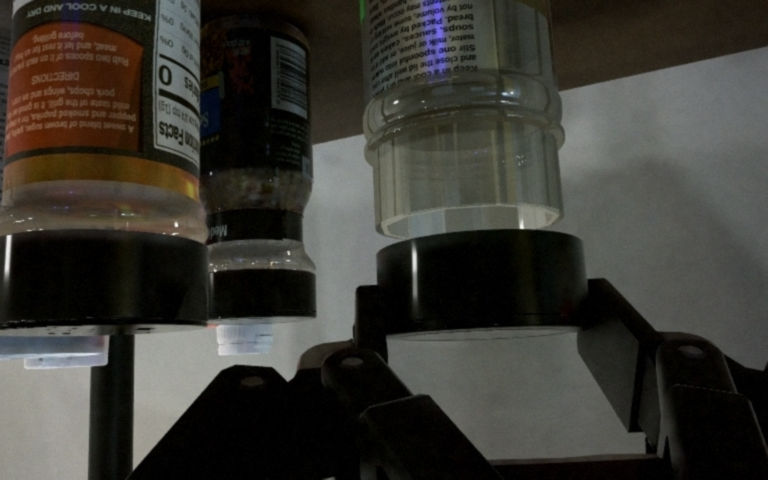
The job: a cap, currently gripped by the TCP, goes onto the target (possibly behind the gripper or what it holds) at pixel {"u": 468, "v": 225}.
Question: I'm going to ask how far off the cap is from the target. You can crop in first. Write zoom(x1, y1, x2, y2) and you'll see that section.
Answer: zoom(330, 10, 710, 390)
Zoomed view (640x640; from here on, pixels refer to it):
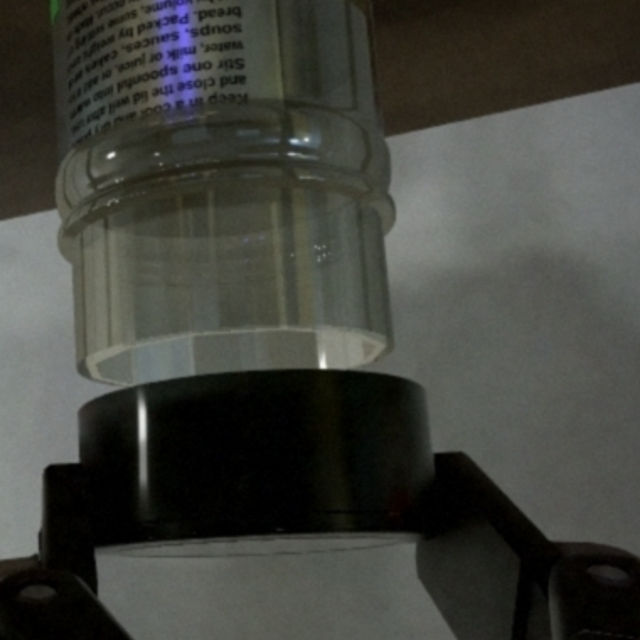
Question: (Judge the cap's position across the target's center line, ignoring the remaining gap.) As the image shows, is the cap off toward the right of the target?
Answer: Yes
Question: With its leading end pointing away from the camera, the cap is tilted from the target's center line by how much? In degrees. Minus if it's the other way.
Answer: 2
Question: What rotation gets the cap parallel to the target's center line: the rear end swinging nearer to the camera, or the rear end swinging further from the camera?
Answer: Further
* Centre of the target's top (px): [232, 362]
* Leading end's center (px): [248, 406]
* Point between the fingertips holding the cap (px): [250, 510]
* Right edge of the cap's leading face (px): [425, 395]
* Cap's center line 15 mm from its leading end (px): [254, 501]
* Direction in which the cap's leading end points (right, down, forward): [-0.03, -0.98, 0.21]
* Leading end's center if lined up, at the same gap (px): [236, 409]
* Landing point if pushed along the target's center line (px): [244, 359]
